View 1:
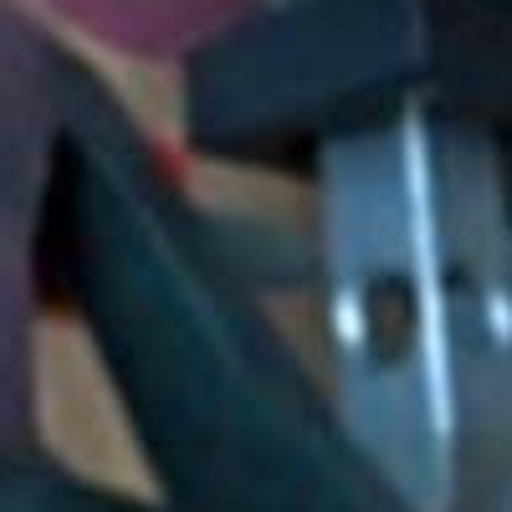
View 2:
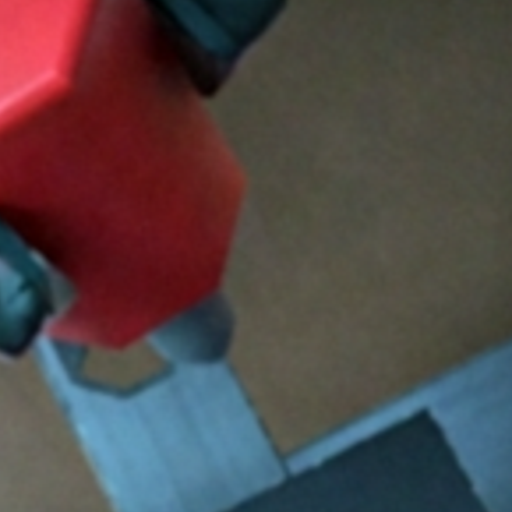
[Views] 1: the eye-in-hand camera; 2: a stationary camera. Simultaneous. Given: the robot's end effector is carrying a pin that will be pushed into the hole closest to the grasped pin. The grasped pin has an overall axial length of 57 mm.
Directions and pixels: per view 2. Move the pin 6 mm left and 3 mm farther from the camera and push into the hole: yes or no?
No. Swing the pin's back end 10° right, pivoting on its leading end. Then make that move, and guide it straight in.
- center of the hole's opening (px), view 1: (381, 315)
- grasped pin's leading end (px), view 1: (317, 268)
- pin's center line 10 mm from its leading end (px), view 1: (248, 253)
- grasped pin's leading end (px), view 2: (212, 347)
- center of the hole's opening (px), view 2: (120, 331)
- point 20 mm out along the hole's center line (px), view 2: (93, 226)
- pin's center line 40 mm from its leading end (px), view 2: (39, 130)
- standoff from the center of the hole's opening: 2 mm
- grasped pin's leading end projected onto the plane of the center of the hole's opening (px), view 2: (213, 357)
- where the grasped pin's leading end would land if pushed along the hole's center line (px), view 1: (335, 272)
